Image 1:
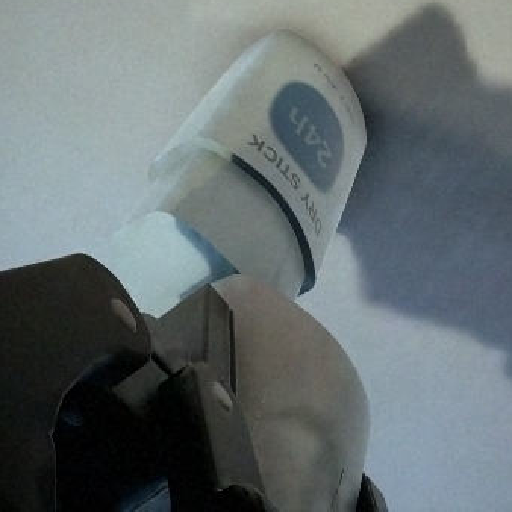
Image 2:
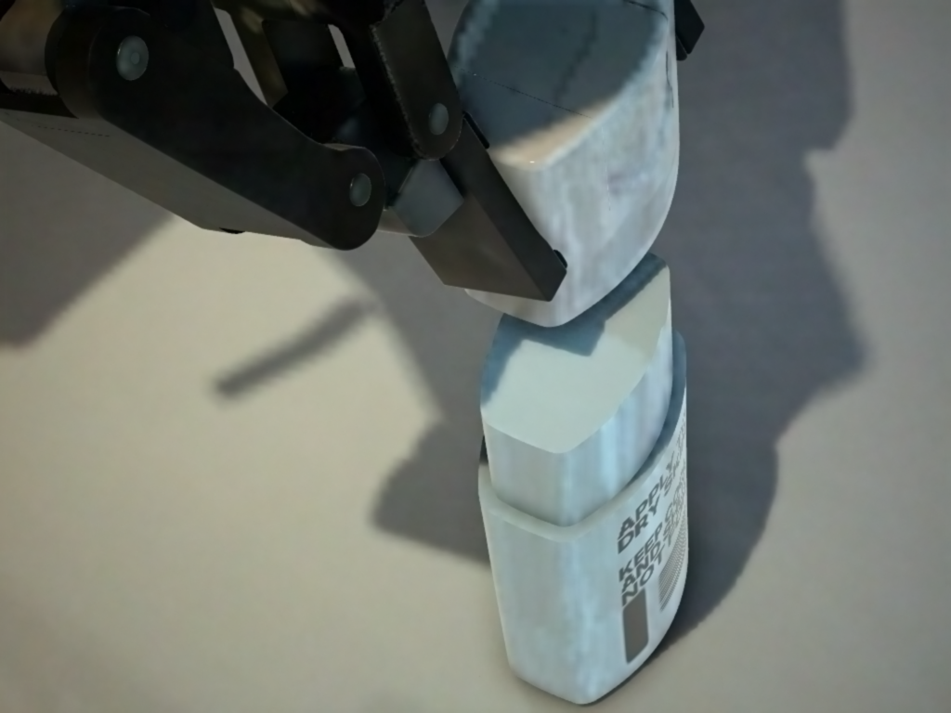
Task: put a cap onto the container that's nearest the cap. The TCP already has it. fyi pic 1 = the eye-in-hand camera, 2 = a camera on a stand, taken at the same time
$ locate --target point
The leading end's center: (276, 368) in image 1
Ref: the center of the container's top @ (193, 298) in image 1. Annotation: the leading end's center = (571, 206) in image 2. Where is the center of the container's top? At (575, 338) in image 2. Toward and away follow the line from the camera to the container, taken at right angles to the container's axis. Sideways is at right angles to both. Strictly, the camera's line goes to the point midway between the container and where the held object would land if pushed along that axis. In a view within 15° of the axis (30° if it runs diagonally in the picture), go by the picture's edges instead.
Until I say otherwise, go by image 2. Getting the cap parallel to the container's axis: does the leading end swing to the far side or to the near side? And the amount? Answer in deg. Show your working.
Leading end at (571, 206)
30 mm back along its center line: (559, 98)
If it were straight, that would be at (561, 100)
The difference has a component of 2.5 px to the far side
At about 5.47 px/mm, that's 2.5 / 5.47 = 0.5 mm
Its rear end leans asin(0.5 / 30) = 1° that way, so its leading end points to the near side
Answer: 1° to the far side

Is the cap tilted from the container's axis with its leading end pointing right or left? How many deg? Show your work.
Leading end at (571, 206)
30 mm back along its center line: (559, 98)
If it were straight, that would be at (561, 100)
The difference has a component of 2.1 px left
At about 6.61 px/mm, that's 2.1 / 6.61 = 0.3 mm
Its rear end leans asin(0.3 / 30) = 1° that way, so its leading end points right
Answer: 1° right

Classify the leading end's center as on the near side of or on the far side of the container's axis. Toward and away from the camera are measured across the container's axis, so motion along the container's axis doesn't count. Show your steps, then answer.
Image 2: leading end at (571, 206), container at (575, 338)
Image 1: leading end at (276, 368), container at (193, 298)
Let g be the gap along the axis, d the offset away from image 2's camera, and s the offset to the right in image 2
s ≈ 1.2 mm
In image 2 it looks 21.3 mm out along the axis: 0.49 g + 0.87 d = 21.3
In image 1 it looks 4.1 mm out along the axis: 0.67 g - 0.05 d + 0.74 s = 4.1
Solving: g = 6.4 mm, d = 20.9 mm
Answer: Far side
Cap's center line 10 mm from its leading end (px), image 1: (263, 403)
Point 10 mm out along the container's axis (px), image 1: (176, 328)
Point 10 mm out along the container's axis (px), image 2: (572, 307)
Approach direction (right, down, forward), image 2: [0.08, 0.48, 0.87]
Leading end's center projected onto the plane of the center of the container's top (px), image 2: (572, 227)
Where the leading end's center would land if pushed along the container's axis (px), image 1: (284, 347)
